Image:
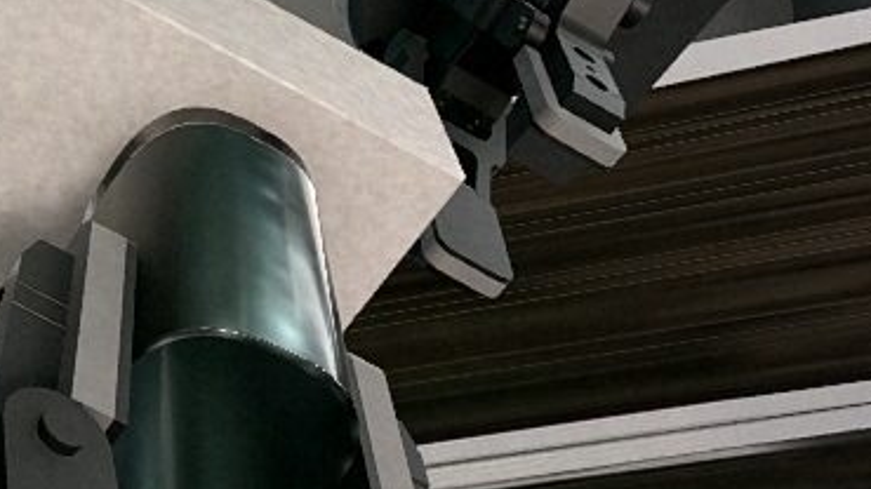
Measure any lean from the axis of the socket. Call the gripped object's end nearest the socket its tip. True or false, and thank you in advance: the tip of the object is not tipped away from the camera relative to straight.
True
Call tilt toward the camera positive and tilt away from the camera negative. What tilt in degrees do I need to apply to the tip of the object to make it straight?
-2°
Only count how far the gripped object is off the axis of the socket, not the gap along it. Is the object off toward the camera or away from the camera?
toward the camera
